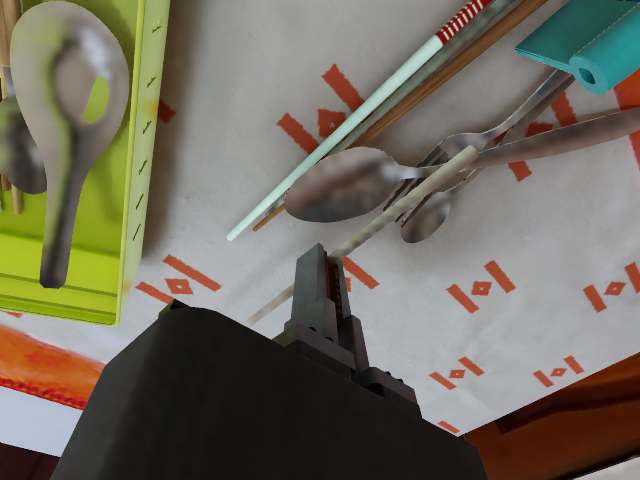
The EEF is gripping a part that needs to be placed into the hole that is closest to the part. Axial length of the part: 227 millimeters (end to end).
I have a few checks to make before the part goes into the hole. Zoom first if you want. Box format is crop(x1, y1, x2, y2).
crop(410, 0, 640, 230)
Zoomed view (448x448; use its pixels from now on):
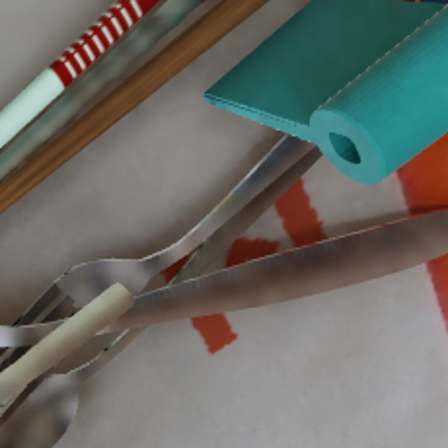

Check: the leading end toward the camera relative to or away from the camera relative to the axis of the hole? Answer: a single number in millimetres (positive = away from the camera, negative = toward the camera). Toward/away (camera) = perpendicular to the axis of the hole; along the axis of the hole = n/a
-7

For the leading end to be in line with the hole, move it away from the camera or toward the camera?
Away

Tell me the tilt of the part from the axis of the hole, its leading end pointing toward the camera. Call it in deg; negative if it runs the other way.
0.3

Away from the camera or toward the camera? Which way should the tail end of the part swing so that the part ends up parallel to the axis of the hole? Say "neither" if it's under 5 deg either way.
neither
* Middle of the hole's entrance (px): (344, 148)
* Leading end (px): (127, 292)
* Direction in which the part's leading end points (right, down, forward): [0.72, -0.58, -0.37]
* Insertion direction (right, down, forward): [0.72, -0.59, -0.37]
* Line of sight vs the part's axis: 84.8 deg
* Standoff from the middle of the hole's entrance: 45 mm
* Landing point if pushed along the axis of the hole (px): (345, 121)
